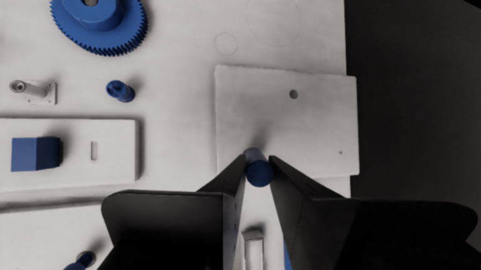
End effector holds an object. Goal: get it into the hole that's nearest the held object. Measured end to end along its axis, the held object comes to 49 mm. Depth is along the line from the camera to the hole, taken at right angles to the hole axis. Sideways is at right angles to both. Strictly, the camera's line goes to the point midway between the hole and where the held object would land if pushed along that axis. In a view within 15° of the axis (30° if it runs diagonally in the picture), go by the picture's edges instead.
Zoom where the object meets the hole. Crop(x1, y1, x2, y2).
crop(220, 110, 320, 210)
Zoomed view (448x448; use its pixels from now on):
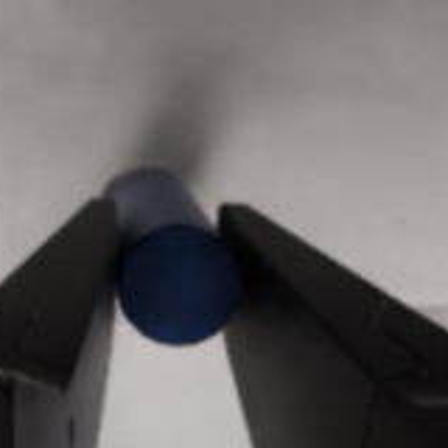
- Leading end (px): (151, 207)
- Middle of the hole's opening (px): (140, 209)
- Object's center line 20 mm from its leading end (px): (161, 231)
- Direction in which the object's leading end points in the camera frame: [0.01, -0.07, 1.00]
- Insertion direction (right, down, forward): [-0.22, 0.03, 0.98]
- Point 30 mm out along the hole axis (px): (194, 229)
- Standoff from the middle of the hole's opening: 2.6 mm
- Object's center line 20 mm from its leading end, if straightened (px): (186, 219)
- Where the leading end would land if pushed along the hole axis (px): (147, 205)
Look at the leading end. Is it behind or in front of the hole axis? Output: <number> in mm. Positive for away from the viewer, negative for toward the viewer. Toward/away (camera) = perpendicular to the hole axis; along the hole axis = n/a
+1.2
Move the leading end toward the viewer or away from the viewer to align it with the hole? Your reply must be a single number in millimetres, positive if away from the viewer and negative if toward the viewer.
-1.2
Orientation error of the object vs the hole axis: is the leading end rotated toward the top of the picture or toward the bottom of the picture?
Up
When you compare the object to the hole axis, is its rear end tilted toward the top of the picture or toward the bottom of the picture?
Down
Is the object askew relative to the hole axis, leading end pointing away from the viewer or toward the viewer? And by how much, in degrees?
10° away
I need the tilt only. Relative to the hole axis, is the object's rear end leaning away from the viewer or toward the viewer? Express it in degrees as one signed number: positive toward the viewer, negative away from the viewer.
+10
